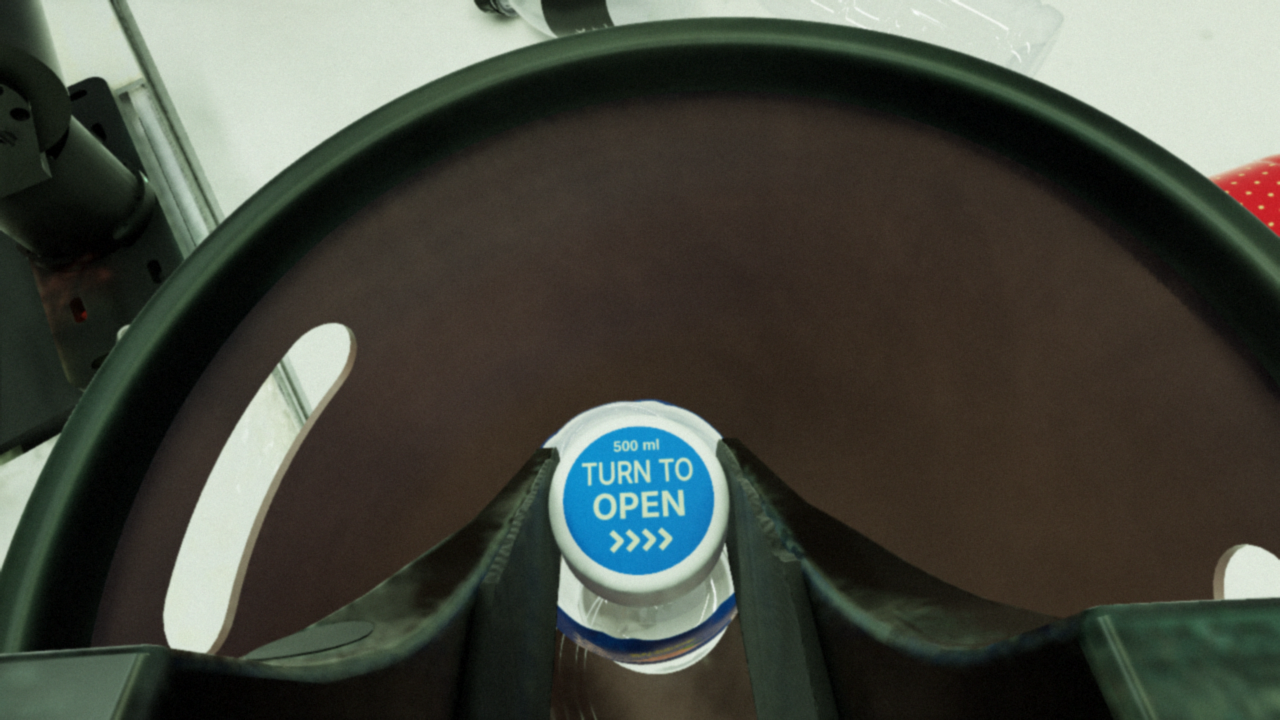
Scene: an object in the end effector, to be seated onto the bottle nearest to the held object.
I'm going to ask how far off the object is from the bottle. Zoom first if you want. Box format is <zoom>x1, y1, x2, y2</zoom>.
<zoom>430, 310, 840, 720</zoom>
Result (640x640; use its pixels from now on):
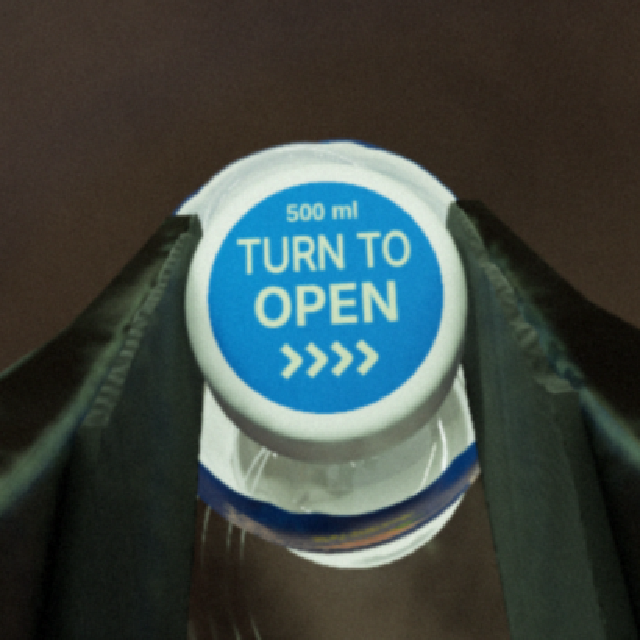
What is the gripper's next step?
Move the object 3.6 mm to the left and 10.8 mm toward the top of the picture. Then slide it straight on.
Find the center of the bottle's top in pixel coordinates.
(300, 239)
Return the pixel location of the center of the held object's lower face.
(330, 325)
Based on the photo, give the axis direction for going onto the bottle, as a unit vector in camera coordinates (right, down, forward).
[0.06, 0.41, 0.91]
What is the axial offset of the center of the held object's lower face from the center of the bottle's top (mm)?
1.3
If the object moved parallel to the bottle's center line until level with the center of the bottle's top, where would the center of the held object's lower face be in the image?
(330, 328)
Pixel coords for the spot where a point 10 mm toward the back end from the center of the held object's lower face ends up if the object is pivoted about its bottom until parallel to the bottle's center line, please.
(325, 305)
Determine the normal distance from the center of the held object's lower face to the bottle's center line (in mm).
11.4
